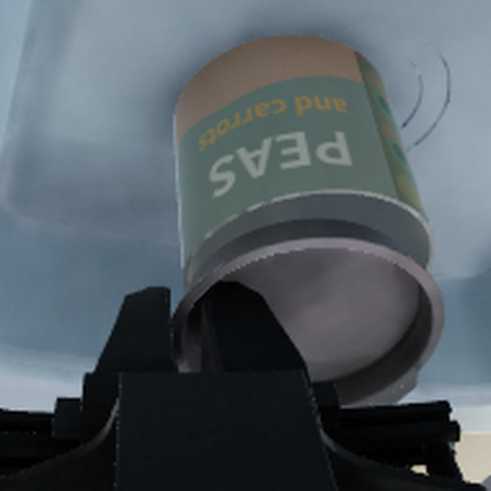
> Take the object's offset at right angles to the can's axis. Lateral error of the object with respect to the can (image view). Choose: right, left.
Left
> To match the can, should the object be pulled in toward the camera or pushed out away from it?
Pulled in
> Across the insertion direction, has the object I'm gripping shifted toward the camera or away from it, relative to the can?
It has shifted away from the camera.
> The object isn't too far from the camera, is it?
Yes, it is.
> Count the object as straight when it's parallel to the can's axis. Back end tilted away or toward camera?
toward
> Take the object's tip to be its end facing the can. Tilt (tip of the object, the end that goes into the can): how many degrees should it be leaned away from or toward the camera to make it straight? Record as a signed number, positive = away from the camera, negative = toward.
-11°
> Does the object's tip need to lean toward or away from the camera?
It needs to lean toward the camera.
